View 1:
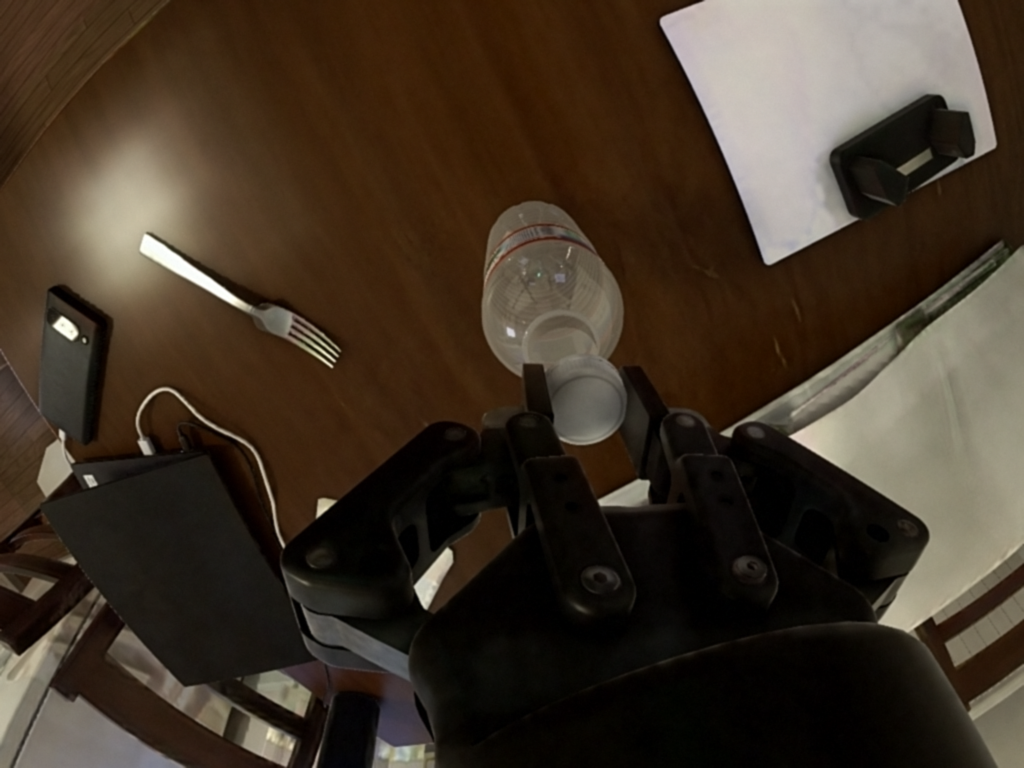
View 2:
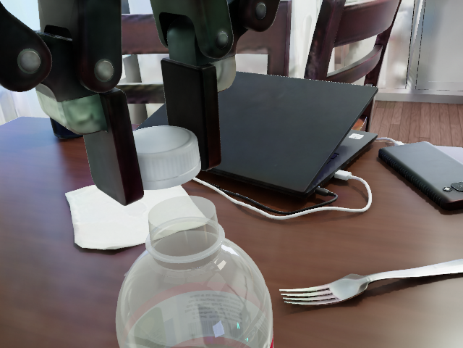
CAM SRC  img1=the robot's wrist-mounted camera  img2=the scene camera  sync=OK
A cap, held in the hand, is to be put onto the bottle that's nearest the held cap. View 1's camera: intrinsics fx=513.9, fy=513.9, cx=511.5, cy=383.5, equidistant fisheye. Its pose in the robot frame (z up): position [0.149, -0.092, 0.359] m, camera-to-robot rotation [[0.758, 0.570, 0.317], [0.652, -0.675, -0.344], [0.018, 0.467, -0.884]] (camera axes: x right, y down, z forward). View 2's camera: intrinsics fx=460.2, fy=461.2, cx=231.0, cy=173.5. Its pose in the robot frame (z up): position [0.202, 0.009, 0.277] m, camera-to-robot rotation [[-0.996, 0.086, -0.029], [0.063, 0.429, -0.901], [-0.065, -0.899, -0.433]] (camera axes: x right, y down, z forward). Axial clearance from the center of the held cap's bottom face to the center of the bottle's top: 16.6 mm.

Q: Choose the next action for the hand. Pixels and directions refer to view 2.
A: Move the cap 0.6 cm to the right and 0.2 cm nearer to the camera. Then slide it straight on.
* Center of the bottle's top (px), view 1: (564, 359)
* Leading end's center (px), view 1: (580, 392)
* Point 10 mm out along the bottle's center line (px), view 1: (567, 371)
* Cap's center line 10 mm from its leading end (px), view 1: (584, 407)
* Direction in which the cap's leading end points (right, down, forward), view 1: [-0.03, -0.45, 0.89]
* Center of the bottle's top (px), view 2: (181, 211)
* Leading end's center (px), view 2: (160, 170)
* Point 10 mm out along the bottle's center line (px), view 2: (178, 187)
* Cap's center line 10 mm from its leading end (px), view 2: (156, 144)
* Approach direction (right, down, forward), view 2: [0.07, 0.90, 0.43]
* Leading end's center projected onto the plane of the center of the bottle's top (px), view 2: (166, 211)
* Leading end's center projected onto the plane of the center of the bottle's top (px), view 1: (574, 370)

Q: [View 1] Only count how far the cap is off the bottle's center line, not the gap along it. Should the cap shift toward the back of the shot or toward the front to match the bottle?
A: Toward the front

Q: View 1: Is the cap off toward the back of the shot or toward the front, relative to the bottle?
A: Toward the back
